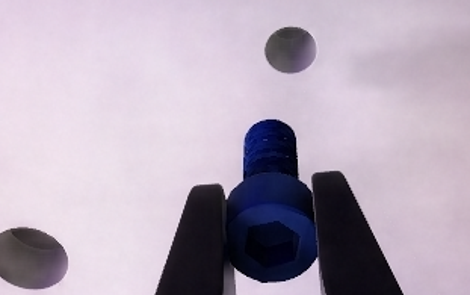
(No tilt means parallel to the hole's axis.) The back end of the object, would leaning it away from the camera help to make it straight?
Yes
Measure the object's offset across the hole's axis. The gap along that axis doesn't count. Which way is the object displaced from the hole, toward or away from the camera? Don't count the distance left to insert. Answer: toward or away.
away
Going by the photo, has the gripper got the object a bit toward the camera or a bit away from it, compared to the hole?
A bit away from the camera, 2 mm.
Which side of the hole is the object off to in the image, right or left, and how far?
Left, 4 mm
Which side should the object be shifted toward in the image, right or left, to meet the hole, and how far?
Right, 4 mm
